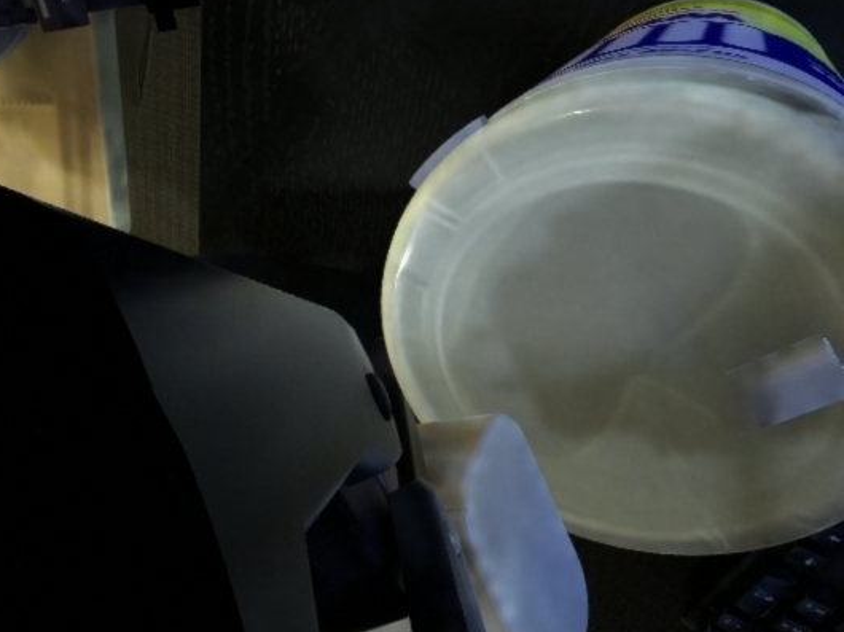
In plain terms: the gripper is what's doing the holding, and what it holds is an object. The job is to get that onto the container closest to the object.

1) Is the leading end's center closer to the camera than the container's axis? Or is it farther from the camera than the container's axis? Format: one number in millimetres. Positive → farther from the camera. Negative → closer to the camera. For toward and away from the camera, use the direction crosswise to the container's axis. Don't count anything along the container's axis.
+20.9

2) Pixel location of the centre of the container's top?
(611, 356)

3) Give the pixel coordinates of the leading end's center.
(444, 500)

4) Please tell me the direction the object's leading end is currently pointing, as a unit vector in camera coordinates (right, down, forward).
[0.47, -0.44, 0.77]

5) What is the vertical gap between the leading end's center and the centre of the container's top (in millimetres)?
36.3 mm
